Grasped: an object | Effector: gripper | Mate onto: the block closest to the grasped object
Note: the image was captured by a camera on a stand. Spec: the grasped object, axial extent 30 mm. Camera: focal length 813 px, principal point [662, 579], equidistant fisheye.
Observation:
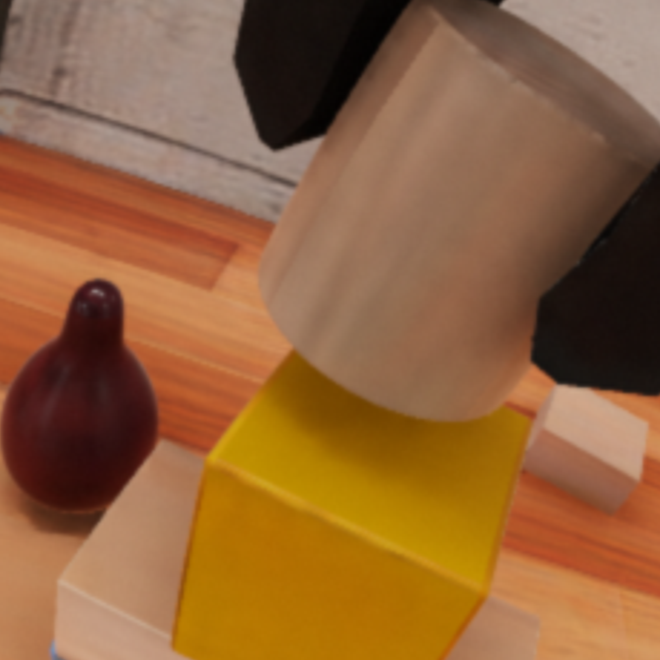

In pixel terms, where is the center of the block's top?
[392, 433]

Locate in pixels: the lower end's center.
[388, 319]

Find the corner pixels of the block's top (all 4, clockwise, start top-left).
[321, 308], [538, 419], [492, 596], [201, 457]

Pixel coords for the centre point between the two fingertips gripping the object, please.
[461, 212]

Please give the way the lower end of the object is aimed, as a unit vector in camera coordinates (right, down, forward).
[-0.63, 0.57, 0.52]

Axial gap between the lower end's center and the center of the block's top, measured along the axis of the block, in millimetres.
7.0 mm

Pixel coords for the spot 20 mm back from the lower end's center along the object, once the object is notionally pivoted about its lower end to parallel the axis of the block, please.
[476, 148]

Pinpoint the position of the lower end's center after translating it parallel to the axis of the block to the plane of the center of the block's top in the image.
[364, 372]

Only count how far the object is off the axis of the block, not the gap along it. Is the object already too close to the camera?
No

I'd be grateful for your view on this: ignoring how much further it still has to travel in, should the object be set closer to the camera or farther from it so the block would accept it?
closer

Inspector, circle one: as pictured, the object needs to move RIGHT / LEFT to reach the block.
Right

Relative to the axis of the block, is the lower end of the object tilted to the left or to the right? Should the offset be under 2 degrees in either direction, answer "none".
left

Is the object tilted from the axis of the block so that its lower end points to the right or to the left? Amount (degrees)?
6 degrees left
